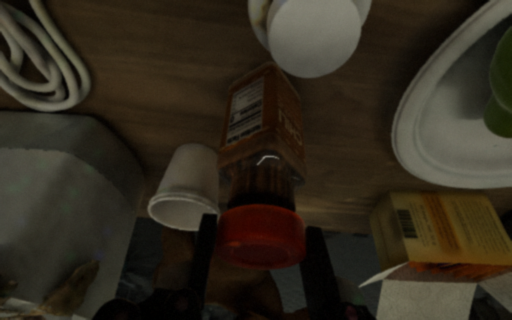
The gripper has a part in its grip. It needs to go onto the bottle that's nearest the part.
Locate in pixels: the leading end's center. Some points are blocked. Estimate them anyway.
(261, 225)
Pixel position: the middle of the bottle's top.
(261, 209)
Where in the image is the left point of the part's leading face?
(217, 224)
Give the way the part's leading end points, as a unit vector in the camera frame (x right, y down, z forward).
[0.04, -0.77, 0.63]
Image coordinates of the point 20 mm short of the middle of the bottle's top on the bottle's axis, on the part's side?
(260, 245)
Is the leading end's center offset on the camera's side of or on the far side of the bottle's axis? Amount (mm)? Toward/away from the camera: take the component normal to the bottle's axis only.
camera's side, 1.7 mm
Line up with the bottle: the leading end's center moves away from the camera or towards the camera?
away
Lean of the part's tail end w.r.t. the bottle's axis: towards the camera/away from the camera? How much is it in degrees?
0 deg
